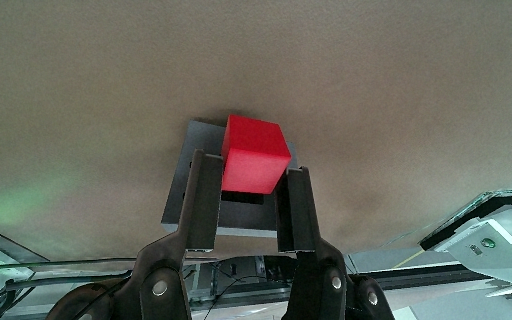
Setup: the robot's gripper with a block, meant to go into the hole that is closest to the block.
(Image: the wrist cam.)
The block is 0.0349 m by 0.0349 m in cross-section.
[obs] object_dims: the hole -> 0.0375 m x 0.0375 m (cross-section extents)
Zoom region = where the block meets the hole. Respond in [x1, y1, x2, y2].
[170, 90, 310, 230]
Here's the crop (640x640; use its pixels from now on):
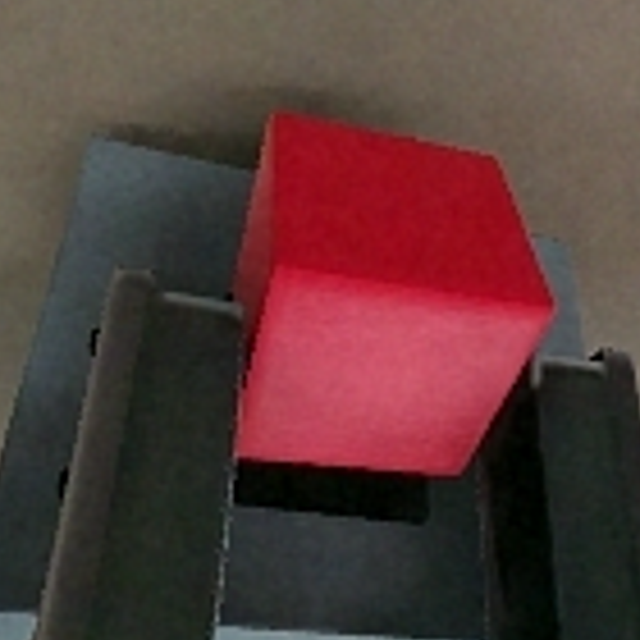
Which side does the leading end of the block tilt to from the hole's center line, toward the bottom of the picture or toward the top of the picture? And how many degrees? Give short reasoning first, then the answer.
Leading end at [339, 379]
30 mm back along its center line: [394, 229]
If it were straight, that would be at [402, 279]
The difference has a component of 55.3 px toward the top of the picture
At about 6.32 px/mm, that's 55.3 / 6.32 = 8.8 mm
Its tail end leans asin(8.8 / 30) = 17° that way, so its leading end points toward the bottom of the picture
Answer: 17° down
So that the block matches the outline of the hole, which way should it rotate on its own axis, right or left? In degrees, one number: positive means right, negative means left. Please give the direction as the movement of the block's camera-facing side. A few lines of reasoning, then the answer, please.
Across its leading end, its midline runs from [227, 366] to [442, 391]
Matched to the hole, that would run from [227, 363] to [443, 394]
So it's rolled about 2° right
Answer: -2
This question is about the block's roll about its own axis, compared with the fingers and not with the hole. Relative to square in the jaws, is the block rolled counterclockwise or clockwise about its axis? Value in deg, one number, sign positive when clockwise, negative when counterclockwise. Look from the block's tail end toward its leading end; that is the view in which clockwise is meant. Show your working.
Across its leading end, its midline runs from [227, 366] to [442, 391]
Square in the fingers, that would run from [227, 364] to [442, 394]
So it's rolled about 2° counterclockwise
Answer: -2
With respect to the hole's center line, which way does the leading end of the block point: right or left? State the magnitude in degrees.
1° right
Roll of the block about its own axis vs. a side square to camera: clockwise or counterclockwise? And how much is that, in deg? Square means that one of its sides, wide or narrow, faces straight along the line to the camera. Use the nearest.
19° counterclockwise
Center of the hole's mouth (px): [323, 404]
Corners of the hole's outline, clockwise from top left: [224, 290], [425, 327], [428, 525], [194, 500]
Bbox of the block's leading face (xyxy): [222, 290, 461, 480]
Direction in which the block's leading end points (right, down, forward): [-0.29, 0.72, 0.64]
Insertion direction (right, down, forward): [-0.32, 0.48, 0.81]
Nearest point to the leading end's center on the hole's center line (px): [340, 377]
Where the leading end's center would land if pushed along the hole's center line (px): [322, 406]
